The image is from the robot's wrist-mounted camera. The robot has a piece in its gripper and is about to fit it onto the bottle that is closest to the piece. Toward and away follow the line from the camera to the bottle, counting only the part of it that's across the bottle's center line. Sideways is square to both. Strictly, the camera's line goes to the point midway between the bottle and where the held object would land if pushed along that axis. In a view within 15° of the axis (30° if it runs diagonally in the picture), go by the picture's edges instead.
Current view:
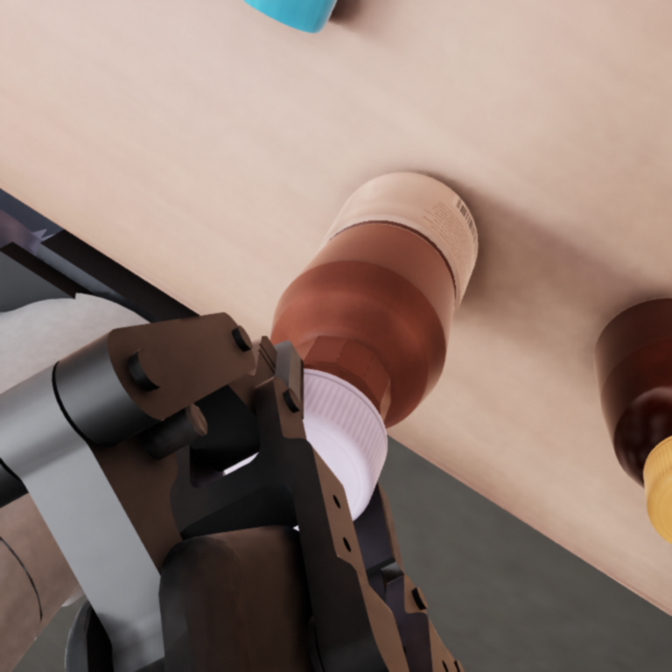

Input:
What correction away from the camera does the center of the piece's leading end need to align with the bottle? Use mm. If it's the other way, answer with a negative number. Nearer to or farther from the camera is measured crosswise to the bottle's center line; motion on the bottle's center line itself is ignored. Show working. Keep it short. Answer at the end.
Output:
Leading end at (314, 430), bottle at (323, 411)
Gap along the axis ≈ 16.7 mm
Pushed straight on, it lands at (331, 398)
Its miss has a component of 15.3 px toward the camera
Scale that way ≈ 2.67 px/mm
Offset = 15.3 / 2.67 = 5.7 mm
Answer: +5.7
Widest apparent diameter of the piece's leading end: 150 px
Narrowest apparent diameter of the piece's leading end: 115 px
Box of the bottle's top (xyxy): [268, 360, 380, 459]
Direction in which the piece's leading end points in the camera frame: [0.26, -0.48, 0.84]
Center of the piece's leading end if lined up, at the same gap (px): (306, 444)
